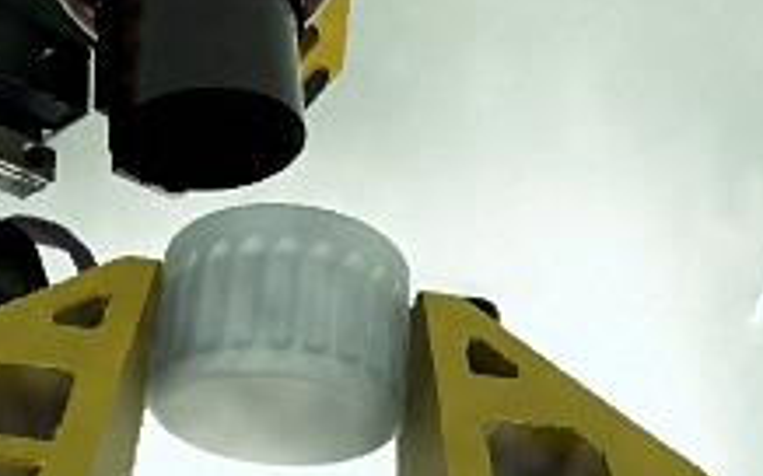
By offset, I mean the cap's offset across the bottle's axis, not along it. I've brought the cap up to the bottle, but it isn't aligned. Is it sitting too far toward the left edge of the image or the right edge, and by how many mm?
The right edge, 8.6 mm
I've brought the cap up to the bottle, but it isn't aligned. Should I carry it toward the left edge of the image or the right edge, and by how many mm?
The left edge, 8.6 mm
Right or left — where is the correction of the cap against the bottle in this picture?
Left
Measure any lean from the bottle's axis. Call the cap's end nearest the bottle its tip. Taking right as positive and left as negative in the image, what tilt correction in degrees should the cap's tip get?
-9°
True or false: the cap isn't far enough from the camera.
True
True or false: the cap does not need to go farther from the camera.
False
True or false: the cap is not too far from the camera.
True
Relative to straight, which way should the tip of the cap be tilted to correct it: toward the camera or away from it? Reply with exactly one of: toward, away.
toward
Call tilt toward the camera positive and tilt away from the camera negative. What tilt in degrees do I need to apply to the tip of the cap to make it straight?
+7°
